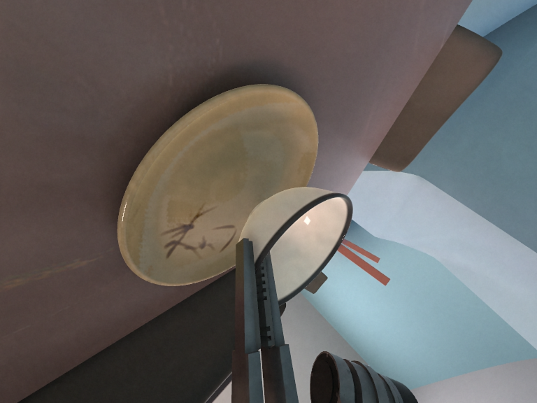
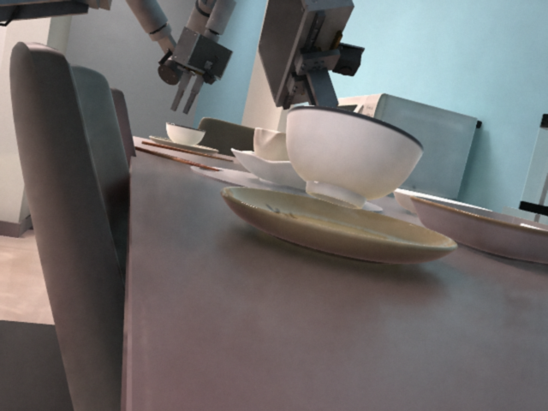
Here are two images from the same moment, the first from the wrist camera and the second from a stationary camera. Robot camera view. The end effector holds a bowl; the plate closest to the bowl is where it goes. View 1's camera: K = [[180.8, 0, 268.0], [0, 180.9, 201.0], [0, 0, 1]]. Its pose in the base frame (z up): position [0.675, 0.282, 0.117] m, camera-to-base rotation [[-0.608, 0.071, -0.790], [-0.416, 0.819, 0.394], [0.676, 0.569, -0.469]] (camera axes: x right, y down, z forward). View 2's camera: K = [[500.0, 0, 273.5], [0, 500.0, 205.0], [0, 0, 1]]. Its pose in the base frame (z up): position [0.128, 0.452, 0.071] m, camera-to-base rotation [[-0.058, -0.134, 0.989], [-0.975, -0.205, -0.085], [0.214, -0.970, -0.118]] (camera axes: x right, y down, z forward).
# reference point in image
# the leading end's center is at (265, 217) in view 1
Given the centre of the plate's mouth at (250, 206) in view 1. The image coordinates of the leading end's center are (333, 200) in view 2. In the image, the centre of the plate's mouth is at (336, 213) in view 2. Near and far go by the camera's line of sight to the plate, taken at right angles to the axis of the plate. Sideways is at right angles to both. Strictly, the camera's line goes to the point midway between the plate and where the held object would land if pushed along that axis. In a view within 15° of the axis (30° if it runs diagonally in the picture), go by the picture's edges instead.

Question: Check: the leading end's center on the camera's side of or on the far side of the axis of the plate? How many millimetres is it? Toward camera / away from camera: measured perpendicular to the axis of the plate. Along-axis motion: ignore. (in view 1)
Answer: 18.6 mm to the far side
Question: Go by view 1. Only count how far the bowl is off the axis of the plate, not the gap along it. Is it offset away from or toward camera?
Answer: Away
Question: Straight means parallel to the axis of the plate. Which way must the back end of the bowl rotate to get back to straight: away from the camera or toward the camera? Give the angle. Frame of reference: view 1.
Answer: Away from the camera, 12°
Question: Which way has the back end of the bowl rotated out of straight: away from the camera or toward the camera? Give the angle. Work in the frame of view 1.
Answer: Toward the camera, 12°
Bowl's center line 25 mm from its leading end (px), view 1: (281, 232)
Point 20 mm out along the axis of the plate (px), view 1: (264, 218)
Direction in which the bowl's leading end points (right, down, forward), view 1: [-0.60, -0.48, 0.64]
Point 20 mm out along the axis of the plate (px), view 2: (342, 190)
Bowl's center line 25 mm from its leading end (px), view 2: (342, 171)
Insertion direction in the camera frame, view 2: [-0.21, 0.97, 0.12]
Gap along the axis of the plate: 11.4 mm
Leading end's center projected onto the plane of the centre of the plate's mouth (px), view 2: (330, 214)
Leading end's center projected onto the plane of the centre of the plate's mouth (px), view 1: (258, 211)
